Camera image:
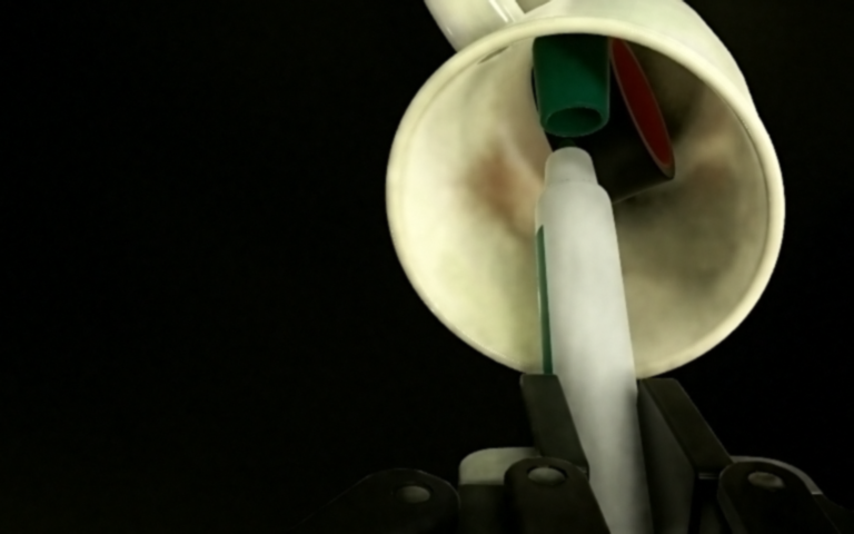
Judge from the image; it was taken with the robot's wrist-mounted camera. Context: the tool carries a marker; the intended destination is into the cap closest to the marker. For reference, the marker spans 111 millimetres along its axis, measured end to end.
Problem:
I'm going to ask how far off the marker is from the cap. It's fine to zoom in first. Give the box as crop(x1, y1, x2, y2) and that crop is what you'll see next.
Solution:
crop(430, 80, 700, 350)
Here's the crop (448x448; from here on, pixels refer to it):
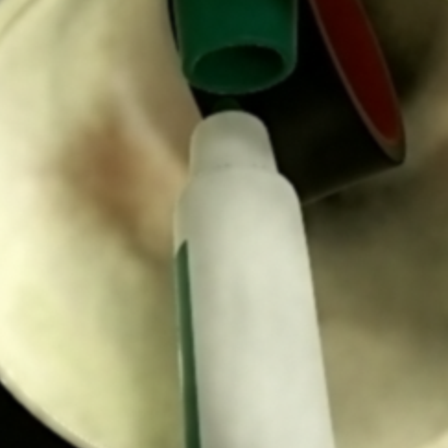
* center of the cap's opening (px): [238, 68]
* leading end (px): [226, 104]
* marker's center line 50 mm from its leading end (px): [251, 371]
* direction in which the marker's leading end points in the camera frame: [0.04, -0.76, 0.64]
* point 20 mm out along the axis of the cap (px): [241, 192]
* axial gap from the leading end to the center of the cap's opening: 4 mm
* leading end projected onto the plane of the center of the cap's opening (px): [225, 81]
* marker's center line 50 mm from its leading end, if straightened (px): [232, 429]
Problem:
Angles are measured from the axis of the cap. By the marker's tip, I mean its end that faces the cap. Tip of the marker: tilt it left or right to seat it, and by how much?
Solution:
Right by 3°
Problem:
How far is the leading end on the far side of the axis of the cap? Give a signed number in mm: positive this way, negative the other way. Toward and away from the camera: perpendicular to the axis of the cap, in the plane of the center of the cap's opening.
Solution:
4
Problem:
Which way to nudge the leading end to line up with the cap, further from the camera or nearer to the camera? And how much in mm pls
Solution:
nearer, 4 mm
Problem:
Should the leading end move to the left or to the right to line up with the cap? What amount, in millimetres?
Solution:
right, 2 mm
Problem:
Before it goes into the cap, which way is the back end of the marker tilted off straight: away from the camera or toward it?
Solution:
The back end is tilted 19° toward the camera.
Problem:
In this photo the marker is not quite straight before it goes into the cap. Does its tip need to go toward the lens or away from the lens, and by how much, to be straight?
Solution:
Toward the lens, 19°
